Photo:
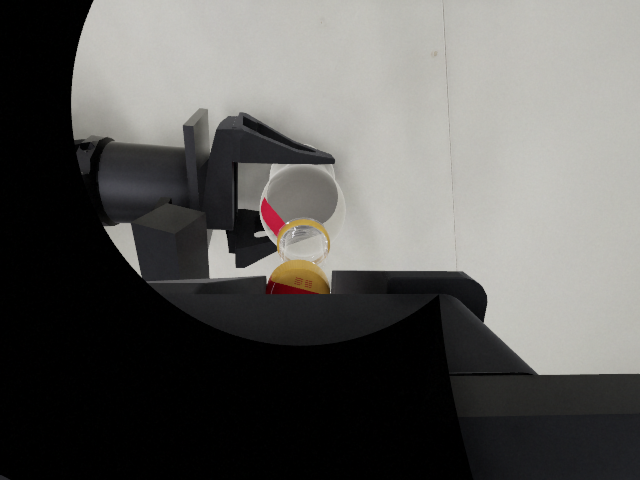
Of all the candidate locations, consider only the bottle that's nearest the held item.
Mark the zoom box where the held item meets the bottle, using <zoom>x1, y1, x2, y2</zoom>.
<zoom>200, 200, 330, 330</zoom>
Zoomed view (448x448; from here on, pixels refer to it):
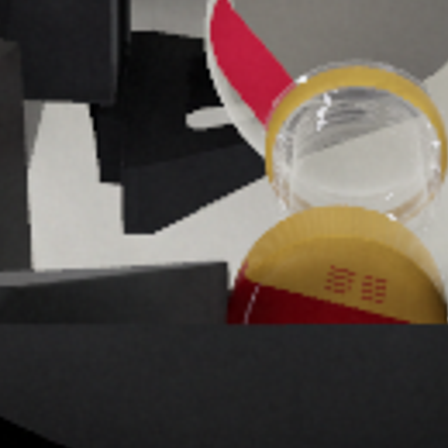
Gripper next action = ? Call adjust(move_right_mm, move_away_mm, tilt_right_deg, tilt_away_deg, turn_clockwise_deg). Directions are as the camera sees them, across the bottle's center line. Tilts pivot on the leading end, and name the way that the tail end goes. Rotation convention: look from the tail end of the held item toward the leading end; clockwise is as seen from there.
adjust(2.7, -1.9, 0, 17, 0)
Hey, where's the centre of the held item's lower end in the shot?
[339, 306]
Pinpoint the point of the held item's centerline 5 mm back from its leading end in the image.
[338, 321]
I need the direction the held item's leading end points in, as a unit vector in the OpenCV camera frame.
[-0.06, -0.24, 0.97]
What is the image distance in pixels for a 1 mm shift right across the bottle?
6.4
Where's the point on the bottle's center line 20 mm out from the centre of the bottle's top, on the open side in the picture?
[358, 279]
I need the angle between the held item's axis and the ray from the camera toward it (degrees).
23°
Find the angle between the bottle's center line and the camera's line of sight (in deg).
34°
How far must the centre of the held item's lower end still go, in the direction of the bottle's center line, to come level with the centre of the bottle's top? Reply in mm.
24 mm
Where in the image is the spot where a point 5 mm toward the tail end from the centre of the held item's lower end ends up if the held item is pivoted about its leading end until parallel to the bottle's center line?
[338, 330]
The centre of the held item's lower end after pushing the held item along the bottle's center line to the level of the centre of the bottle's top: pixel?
[341, 209]
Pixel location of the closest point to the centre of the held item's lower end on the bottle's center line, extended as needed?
[358, 296]
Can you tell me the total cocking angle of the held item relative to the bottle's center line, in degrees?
17°
